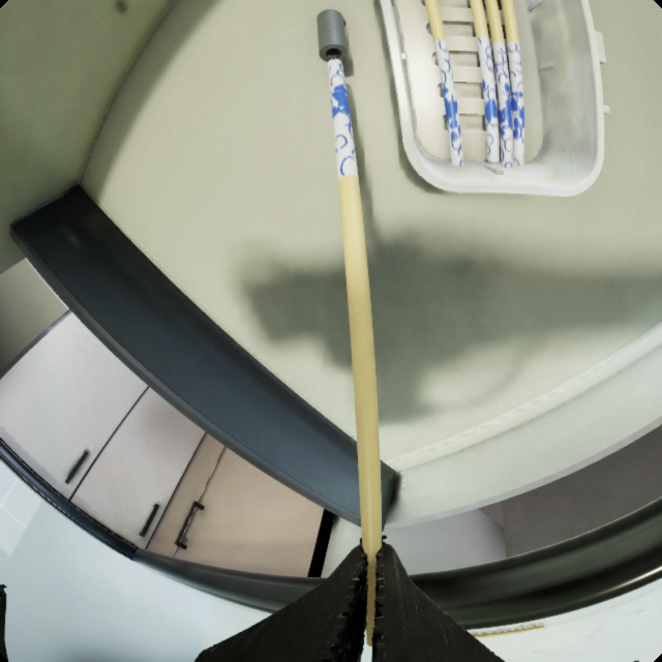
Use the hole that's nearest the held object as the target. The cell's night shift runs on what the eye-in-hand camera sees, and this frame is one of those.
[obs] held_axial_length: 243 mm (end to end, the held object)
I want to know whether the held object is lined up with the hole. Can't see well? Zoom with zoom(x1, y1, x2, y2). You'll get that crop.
zoom(280, 10, 390, 120)
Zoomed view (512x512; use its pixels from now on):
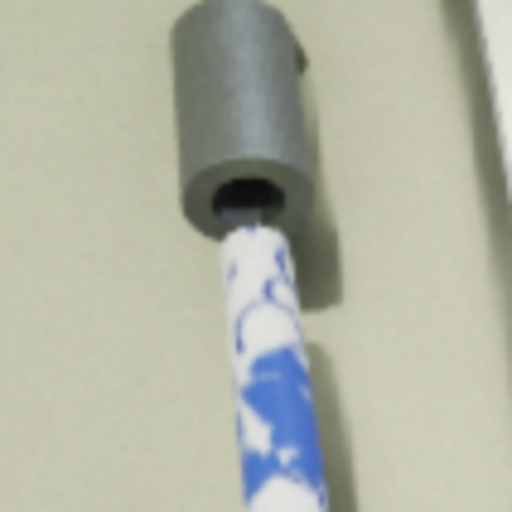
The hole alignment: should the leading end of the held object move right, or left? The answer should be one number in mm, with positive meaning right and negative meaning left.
-0.1
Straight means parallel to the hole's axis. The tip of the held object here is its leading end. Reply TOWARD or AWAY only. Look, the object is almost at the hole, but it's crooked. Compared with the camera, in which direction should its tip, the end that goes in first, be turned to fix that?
TOWARD
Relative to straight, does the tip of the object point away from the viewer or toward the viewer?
away
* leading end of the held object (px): (254, 248)
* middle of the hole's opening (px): (248, 202)
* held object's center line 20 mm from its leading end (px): (268, 354)
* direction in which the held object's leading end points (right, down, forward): [-0.06, -0.99, 0.15]
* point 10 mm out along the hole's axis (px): (254, 259)
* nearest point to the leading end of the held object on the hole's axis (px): (253, 251)
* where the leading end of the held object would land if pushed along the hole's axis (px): (249, 199)
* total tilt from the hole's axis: 9 degrees
